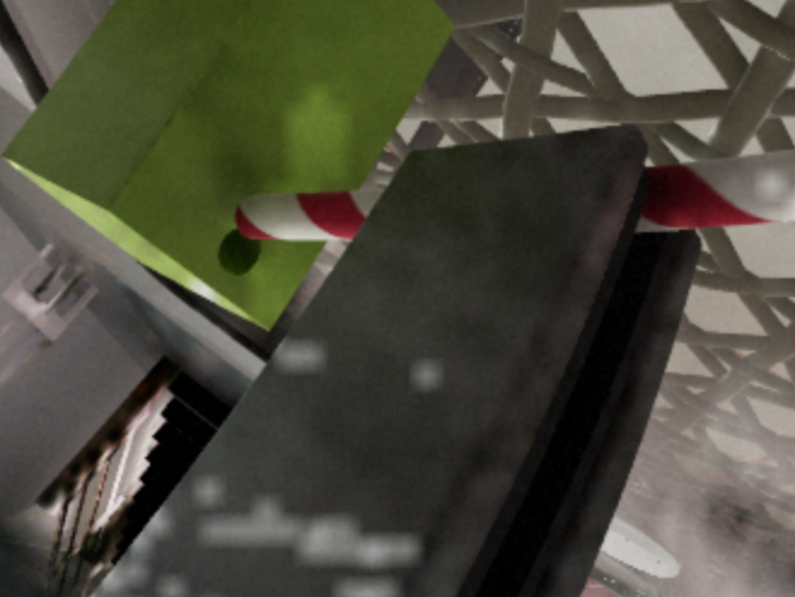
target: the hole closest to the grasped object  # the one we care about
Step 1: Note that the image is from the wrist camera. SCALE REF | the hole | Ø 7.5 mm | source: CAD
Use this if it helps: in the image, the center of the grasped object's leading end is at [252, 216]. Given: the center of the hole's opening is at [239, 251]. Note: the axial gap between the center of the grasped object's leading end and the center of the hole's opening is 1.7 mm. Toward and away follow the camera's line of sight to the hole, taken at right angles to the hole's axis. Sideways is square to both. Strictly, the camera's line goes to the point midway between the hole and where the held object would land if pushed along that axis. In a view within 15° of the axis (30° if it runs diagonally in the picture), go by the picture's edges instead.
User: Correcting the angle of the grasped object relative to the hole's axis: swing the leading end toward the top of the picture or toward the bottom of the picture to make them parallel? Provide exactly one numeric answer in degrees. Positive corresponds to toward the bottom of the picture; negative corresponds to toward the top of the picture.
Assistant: -13
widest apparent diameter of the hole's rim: 50 px
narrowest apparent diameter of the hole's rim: 40 px
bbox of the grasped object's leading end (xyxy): [235, 195, 270, 238]
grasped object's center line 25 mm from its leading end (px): [373, 214]
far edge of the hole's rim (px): [258, 258]
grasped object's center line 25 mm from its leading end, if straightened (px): [364, 257]
